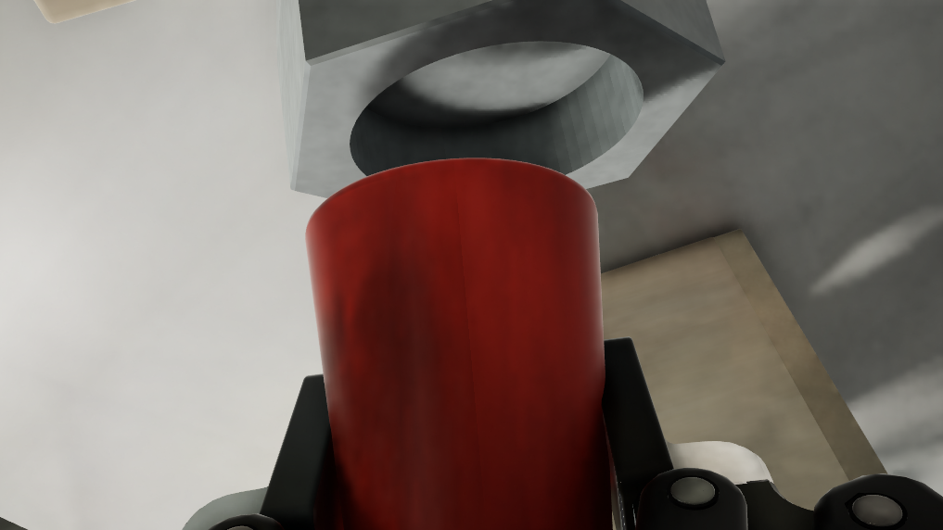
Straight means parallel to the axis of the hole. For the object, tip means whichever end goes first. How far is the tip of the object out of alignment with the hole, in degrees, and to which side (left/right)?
4 degrees, right
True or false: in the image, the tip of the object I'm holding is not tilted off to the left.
True
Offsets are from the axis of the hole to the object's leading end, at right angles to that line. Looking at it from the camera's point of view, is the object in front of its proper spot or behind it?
front
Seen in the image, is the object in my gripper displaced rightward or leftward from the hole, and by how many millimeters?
Leftward, 10.7 mm
